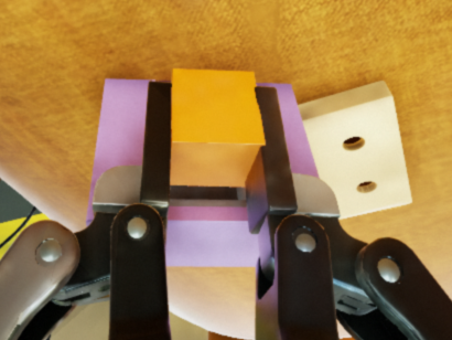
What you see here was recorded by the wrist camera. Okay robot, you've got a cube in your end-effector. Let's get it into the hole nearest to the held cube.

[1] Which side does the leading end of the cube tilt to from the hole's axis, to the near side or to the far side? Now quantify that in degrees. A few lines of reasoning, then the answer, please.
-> If it were straight, the cube would be seen about 36° from end-on
It's seen about 30° from end-on
Its back end leans 36 - 30 = 6° to the near side, so its leading end points to the far side
Final answer: Far side, 6°

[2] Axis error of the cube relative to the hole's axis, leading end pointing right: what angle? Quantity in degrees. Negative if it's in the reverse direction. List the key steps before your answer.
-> Leading end at [206, 149]
20 mm back along its center line: [213, 114]
If it were straight, that would be at [213, 109]
The difference has a component of 1.0 px right
At about 3.43 px/mm, that's 1.0 / 3.43 = 0.3 mm
Its back end leans asin(0.3 / 20) = 1° that way, so its leading end points left
Final answer: -1

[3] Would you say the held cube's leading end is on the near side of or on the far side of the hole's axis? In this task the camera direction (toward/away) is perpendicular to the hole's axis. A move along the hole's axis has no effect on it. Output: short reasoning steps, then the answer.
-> Leading end at [206, 149], hole at [203, 162]
Gap along the axis ≈ 13.3 mm
Pushed straight in, it lands at [202, 172]
Its miss has a component of 10.3 px to the near side
Scale that way ≈ 2.49 px/mm
Offset = 10.3 / 2.49 = 4.1 mm
Final answer: Near side

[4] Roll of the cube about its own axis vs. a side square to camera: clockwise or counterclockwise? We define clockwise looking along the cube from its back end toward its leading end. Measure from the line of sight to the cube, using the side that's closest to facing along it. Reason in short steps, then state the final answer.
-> Across its leading end, its midline runs from [167, 148] to [244, 150]
Square to the camera, that would run from [168, 140] to [244, 158]
So it's rolled about 13° counterclockwise
Final answer: Counterclockwise

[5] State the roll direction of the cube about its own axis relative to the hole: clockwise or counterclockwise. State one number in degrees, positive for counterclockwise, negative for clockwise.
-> -1
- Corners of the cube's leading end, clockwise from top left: [168, 115], [240, 117], [249, 187], [167, 185]
